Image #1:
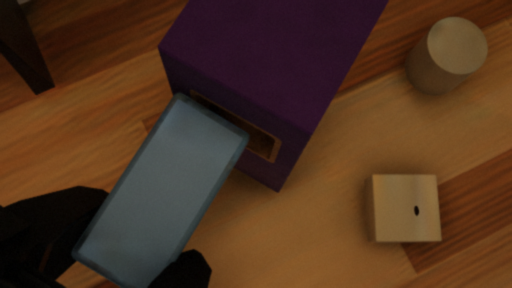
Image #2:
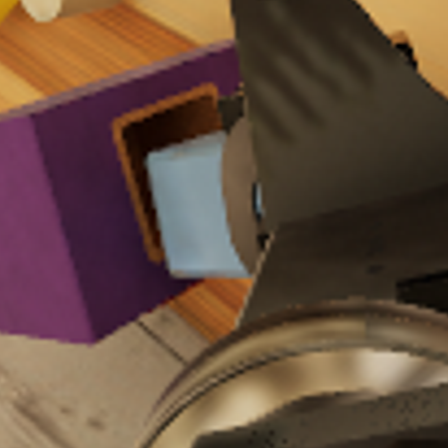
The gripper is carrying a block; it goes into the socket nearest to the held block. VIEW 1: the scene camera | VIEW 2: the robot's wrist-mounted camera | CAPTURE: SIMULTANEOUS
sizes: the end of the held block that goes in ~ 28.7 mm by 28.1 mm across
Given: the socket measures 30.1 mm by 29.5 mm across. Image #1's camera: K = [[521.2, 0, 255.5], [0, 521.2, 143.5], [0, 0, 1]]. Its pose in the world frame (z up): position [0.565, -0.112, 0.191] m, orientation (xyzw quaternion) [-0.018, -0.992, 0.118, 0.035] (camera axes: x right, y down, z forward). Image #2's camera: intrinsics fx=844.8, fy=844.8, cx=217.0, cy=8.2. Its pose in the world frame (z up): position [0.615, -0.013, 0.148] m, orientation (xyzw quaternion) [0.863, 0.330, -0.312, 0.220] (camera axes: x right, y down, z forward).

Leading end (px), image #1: [213, 120]
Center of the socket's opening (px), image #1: [234, 129]
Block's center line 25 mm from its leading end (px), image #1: [174, 182]
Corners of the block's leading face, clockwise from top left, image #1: [177, 88], [252, 134], [245, 147], [180, 107]
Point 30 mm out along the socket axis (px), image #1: [188, 204]
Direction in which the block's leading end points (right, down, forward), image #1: [0.51, -0.84, 0.18]
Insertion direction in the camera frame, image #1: [0.50, -0.83, 0.24]
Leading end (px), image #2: [195, 200]
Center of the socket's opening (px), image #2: [184, 168]
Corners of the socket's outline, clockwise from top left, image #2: [119, 127], [211, 91], [243, 205], [155, 253]
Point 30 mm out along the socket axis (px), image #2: [277, 159]
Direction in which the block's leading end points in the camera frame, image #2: [-0.72, 0.20, 0.66]
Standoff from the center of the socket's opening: 1 mm
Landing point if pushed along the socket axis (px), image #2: [192, 200]
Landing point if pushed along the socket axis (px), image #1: [215, 117]
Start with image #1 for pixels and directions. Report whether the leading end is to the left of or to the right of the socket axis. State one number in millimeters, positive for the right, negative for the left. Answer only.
-8
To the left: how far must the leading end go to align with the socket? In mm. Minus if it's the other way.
-8
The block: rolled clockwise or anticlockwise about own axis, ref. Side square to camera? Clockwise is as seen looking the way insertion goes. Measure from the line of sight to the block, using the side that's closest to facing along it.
Anticlockwise
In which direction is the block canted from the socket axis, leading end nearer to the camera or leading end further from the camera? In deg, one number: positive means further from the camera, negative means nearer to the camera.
-3.3
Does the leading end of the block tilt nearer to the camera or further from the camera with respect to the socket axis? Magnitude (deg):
3.3° nearer
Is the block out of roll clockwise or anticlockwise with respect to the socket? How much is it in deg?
5.6° clockwise
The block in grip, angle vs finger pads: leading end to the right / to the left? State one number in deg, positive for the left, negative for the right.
-0.5
